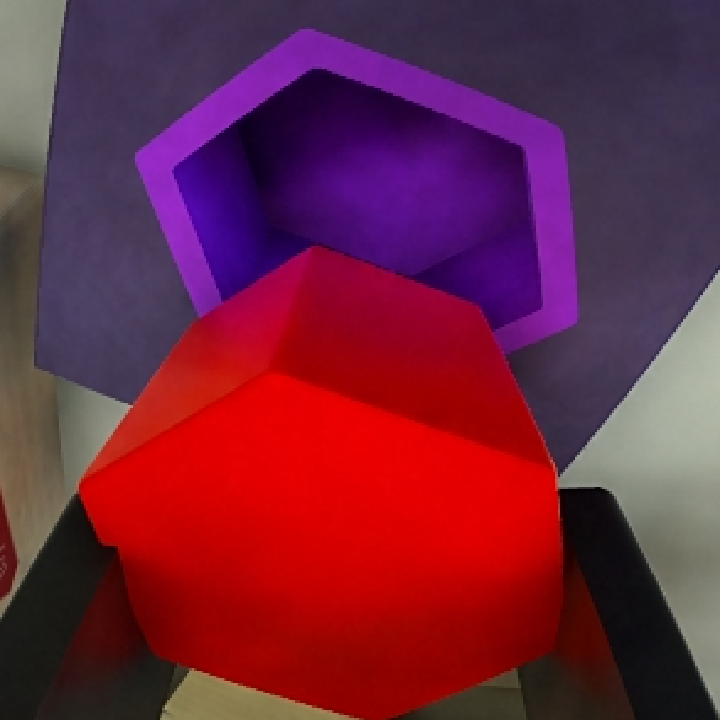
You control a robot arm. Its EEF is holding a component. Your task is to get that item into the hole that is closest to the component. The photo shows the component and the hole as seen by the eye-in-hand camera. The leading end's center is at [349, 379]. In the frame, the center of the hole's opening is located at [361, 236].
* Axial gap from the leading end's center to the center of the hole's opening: 5 mm
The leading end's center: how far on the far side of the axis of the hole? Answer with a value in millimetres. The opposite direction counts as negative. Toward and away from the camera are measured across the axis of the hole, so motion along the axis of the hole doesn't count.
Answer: 17
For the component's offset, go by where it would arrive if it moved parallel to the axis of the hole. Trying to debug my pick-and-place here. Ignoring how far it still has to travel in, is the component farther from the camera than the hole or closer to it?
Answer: Farther
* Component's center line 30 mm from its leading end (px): [339, 513]
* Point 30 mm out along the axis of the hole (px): [312, 413]
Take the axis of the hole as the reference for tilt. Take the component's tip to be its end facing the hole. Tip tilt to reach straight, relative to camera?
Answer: 19° toward the camera.
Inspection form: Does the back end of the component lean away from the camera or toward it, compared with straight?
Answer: The back end leans 19° toward the camera.
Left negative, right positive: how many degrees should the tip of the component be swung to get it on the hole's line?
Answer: 3°
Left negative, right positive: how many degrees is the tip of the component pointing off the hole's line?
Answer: -3°
